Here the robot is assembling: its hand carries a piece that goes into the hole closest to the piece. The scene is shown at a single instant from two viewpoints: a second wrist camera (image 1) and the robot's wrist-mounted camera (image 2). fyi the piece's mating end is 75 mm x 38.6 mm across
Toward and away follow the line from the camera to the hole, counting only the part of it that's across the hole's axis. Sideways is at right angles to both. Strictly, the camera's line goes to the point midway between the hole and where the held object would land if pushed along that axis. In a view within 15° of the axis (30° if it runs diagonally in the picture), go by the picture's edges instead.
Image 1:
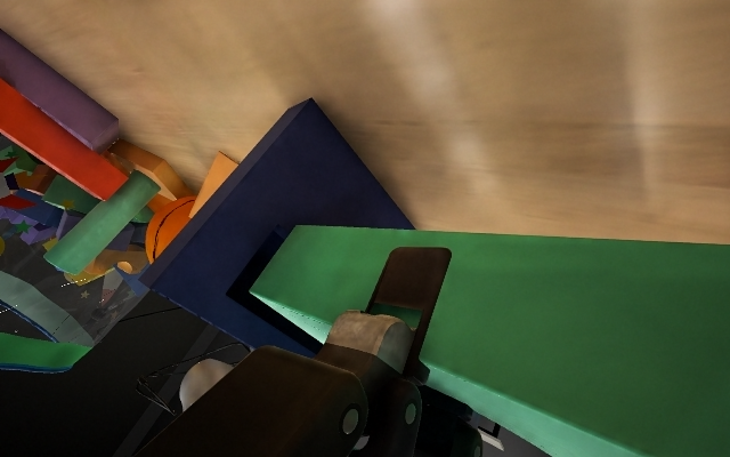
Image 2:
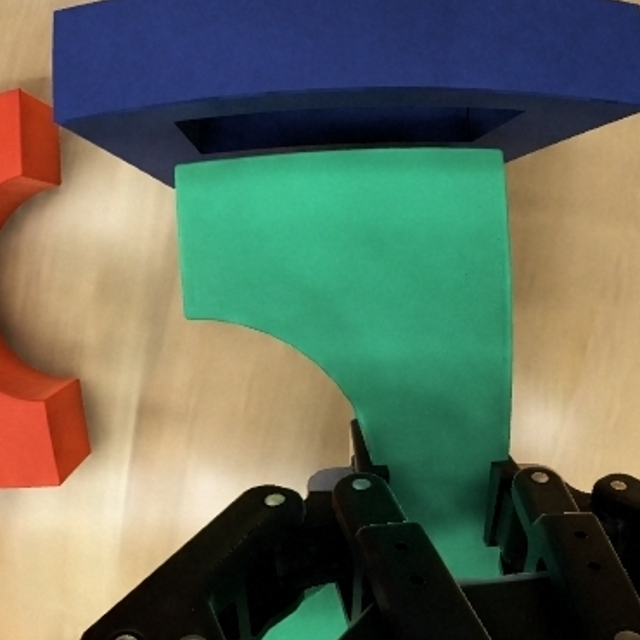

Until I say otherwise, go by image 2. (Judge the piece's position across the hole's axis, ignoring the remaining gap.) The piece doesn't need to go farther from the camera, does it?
No, it doesn't.
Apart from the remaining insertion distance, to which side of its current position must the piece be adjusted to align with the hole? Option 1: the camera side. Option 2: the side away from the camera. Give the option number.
1
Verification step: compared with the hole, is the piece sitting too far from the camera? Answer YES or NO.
YES
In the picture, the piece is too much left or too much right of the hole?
Too much left
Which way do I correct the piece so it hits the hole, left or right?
right
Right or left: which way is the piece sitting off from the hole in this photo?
left
